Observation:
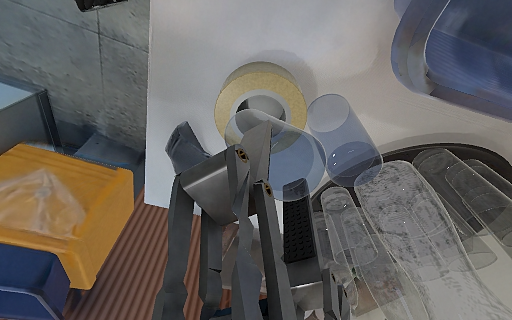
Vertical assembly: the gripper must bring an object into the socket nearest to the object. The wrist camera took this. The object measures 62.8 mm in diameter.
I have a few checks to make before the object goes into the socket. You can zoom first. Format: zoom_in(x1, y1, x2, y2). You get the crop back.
zoom_in(120, 80, 360, 320)
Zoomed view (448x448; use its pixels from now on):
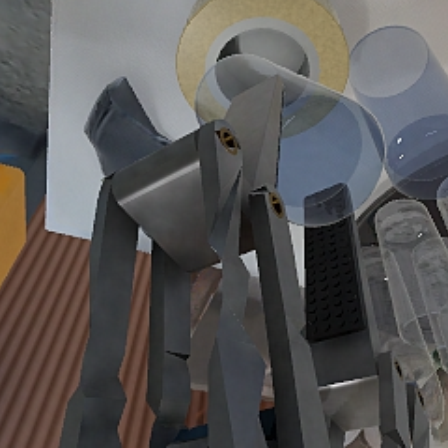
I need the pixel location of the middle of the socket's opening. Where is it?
(262, 73)
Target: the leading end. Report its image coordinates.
(242, 102)
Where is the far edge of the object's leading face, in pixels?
(245, 148)
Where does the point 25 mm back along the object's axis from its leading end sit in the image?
(253, 111)
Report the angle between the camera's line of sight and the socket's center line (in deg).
28.5
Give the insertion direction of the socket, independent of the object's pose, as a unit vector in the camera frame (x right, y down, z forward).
[0.02, -0.63, 0.77]
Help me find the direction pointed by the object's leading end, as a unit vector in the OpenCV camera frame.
[-0.29, -0.31, 0.91]
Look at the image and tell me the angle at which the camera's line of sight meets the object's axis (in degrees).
19.4
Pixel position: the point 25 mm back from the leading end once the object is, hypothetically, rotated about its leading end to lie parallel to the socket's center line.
(240, 125)
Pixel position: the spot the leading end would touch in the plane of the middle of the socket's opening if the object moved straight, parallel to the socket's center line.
(243, 85)
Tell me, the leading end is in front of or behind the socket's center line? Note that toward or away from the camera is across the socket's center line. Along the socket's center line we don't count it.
Behind
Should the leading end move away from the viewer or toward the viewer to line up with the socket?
Toward
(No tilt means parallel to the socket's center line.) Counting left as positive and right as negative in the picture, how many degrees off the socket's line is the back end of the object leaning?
-17.4°
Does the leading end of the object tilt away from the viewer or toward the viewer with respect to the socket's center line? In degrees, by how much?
21.5° away
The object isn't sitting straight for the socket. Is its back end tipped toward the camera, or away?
Toward
